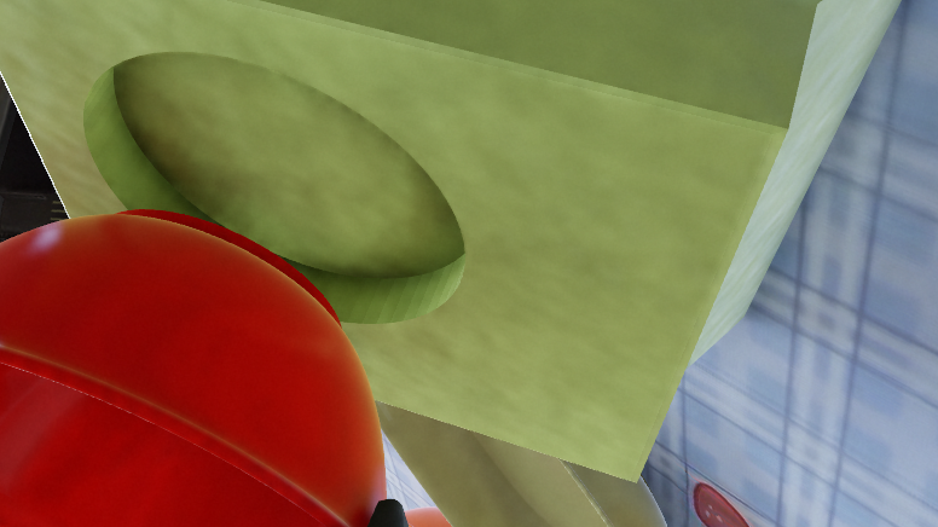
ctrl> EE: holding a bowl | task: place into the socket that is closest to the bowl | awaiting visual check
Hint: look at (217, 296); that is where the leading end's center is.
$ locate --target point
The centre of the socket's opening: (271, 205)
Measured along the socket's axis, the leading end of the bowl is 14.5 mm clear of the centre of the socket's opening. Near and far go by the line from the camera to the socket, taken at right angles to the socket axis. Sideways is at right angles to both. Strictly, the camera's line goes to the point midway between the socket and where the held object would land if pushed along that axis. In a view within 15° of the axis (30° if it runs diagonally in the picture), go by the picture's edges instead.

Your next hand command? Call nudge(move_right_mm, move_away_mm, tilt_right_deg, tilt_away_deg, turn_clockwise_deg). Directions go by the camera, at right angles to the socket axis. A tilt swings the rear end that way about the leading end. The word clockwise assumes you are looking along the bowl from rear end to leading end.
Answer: nudge(1.0, -17.1, 0, 1, 0)
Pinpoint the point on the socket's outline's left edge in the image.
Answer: (84, 107)
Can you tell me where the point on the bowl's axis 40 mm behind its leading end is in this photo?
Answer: (127, 472)
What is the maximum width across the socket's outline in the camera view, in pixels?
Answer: 416 px
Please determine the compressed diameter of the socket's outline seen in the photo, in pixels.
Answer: 213 px
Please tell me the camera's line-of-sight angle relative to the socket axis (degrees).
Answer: 59.2°
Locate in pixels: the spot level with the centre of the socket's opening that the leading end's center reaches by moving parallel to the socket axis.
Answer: (246, 240)
